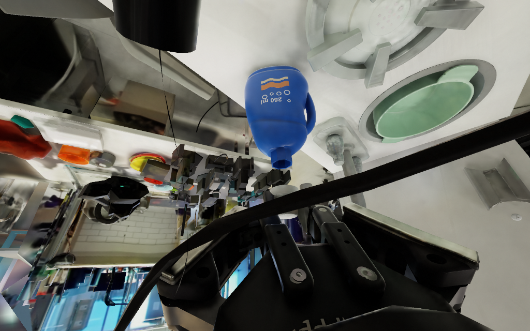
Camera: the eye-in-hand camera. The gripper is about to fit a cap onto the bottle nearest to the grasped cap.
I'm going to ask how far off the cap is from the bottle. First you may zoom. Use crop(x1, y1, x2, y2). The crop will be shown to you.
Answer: crop(240, 140, 340, 240)
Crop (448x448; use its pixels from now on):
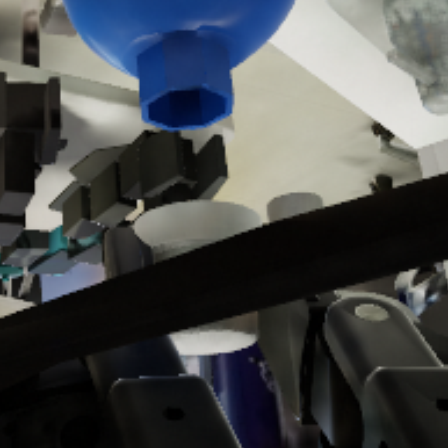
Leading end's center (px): (197, 222)
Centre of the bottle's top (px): (187, 109)
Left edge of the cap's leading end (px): (132, 227)
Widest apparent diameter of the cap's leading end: 128 px
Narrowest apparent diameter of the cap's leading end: 45 px
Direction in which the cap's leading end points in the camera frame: [-0.04, -0.88, 0.47]
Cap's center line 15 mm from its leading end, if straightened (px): (205, 297)
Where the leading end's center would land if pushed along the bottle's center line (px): (186, 121)
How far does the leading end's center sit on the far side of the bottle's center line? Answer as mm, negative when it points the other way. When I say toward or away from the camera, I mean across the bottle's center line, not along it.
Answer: 5.6
